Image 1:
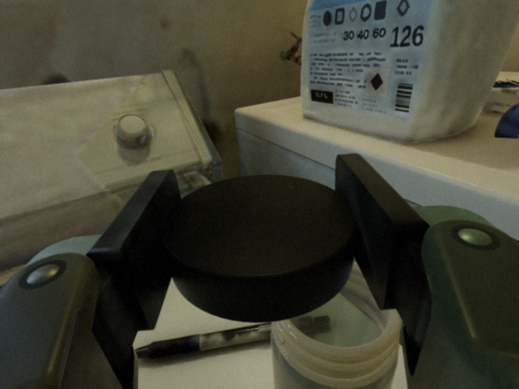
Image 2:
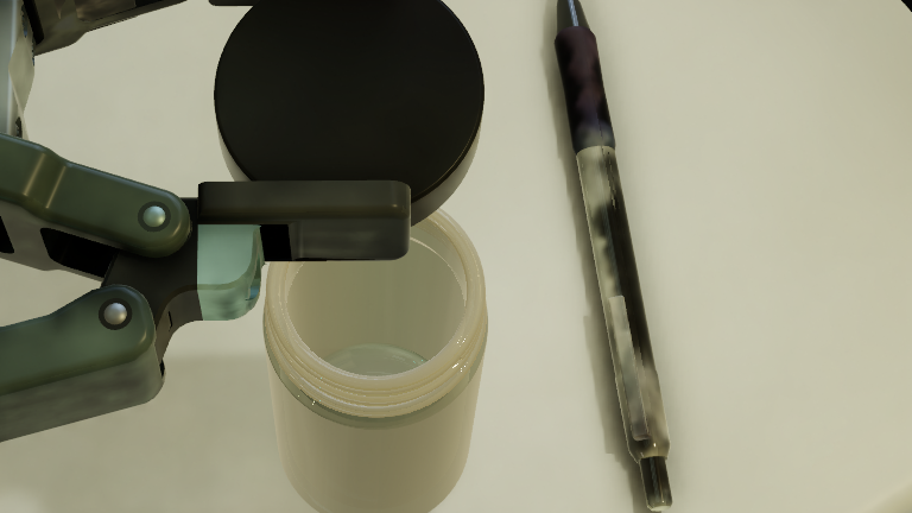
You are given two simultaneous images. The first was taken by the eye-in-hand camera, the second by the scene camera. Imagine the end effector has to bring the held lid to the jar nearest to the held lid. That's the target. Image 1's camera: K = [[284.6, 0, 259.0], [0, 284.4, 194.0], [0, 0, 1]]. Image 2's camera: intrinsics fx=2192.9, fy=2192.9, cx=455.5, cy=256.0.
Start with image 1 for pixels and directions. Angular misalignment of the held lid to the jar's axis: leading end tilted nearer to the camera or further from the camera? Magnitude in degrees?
0°
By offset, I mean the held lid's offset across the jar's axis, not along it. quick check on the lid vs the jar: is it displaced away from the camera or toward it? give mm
toward the camera, 8.5 mm
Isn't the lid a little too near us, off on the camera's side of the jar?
Yes
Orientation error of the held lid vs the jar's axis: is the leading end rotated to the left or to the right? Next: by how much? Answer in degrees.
1° left
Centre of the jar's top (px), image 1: (334, 296)
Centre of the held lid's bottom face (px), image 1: (260, 249)
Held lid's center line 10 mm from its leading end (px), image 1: (258, 220)
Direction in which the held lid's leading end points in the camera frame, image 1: [0.06, 0.88, 0.47]
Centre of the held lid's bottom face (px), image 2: (349, 117)
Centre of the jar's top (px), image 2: (375, 286)
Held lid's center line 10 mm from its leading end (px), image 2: (349, 95)
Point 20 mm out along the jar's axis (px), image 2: (376, 249)
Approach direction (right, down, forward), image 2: [-0.04, 0.37, 0.93]
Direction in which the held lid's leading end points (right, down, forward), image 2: [-0.04, 0.35, 0.93]
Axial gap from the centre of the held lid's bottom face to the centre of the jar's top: 27.4 mm
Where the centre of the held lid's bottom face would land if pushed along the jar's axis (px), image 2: (350, 175)
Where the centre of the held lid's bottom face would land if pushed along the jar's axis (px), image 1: (266, 312)
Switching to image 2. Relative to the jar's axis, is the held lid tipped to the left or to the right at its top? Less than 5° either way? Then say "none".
none
